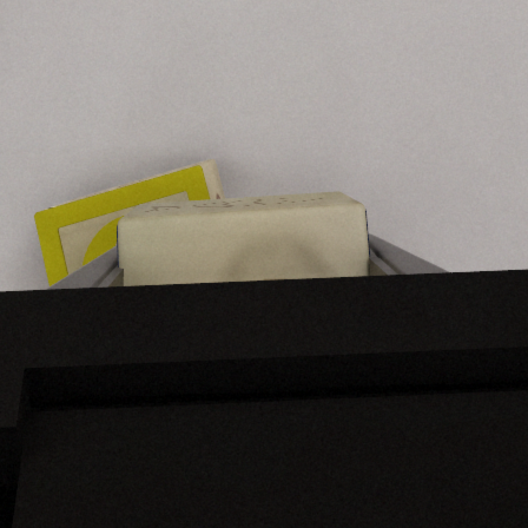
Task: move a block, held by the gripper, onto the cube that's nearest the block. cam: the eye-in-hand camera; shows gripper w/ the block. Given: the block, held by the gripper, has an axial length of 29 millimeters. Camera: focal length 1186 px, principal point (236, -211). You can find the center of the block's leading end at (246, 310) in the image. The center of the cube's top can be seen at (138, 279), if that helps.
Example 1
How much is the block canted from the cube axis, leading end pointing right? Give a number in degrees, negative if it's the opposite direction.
-4
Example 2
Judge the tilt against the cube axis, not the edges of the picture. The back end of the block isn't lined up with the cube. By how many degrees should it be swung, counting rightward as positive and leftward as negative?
-4°
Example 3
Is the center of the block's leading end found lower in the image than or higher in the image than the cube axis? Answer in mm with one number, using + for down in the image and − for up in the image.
-1
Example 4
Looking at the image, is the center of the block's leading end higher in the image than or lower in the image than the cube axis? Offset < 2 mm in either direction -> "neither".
neither
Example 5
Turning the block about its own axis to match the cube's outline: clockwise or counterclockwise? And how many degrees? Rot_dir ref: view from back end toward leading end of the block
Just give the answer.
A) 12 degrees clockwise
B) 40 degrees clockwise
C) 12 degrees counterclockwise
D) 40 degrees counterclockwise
C
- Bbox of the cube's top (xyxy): [32, 163, 249, 399]
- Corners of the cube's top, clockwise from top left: (32, 212), (201, 163), (249, 347), (72, 399)
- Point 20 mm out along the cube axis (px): (119, 297)
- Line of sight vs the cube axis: 11 degrees
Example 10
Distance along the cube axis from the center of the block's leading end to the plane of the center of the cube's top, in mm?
Hard to tell when looking along the axis: roughly 24 to 46 mm. A look from the side would settle it.
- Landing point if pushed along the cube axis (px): (258, 276)
